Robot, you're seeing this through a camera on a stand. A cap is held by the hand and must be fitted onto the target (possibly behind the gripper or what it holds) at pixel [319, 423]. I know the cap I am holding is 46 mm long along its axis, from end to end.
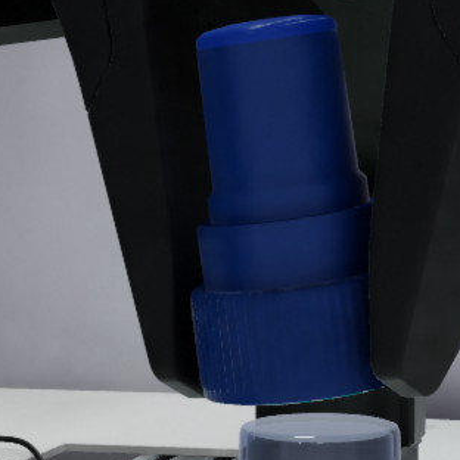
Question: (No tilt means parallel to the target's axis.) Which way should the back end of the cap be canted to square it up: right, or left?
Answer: It should be canted right.
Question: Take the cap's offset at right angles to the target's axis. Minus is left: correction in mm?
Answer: 0.9 mm
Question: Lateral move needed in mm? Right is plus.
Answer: 0.9 mm
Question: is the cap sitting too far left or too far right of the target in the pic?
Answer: too far left
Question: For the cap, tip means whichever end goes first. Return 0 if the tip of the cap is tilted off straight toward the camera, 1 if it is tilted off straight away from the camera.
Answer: 1
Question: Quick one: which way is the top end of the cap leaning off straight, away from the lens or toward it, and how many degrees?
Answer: Toward the lens, 2.9°
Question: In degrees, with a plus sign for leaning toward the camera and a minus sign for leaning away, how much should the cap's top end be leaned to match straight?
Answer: -2.9°
